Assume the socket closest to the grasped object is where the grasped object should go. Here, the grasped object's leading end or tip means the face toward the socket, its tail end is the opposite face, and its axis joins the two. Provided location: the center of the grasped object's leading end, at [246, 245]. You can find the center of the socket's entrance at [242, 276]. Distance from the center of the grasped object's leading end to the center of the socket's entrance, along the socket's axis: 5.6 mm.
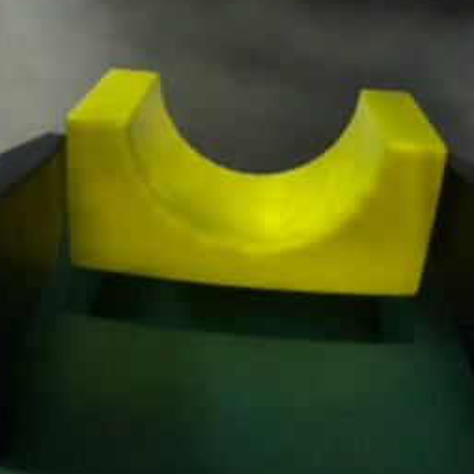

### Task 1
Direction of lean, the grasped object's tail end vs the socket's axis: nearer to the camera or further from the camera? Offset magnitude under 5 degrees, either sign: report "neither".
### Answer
further
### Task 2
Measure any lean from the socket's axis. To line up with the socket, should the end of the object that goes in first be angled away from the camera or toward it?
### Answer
away
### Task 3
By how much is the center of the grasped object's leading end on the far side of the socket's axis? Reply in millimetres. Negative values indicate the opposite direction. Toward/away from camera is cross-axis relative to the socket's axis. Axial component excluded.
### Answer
2.8
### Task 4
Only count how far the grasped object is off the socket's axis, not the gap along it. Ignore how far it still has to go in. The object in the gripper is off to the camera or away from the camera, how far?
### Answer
Away from the camera, 2.8 mm.
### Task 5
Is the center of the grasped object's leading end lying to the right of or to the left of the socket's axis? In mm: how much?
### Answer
right, 0.2 mm
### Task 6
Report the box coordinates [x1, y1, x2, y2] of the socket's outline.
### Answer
[58, 211, 415, 343]
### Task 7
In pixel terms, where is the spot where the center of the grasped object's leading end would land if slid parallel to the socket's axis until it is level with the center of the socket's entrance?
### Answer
[244, 267]
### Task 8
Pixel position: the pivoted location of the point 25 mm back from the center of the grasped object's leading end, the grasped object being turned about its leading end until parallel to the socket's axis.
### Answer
[257, 129]
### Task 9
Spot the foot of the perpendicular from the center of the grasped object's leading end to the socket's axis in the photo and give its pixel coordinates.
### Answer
[244, 254]
